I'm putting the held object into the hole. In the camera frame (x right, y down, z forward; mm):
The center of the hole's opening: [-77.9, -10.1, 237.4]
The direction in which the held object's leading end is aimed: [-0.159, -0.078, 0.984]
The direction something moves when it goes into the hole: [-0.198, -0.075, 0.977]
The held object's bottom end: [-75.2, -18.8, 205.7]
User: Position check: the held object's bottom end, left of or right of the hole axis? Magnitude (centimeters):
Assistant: Left, 0.4 cm
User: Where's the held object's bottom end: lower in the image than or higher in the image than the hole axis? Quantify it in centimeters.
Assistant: Higher, 1.1 cm
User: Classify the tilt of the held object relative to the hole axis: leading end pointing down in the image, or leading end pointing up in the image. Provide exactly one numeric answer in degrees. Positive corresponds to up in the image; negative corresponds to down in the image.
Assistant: 0.1
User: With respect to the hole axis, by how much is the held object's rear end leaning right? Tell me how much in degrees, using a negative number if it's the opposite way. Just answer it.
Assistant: -2.3
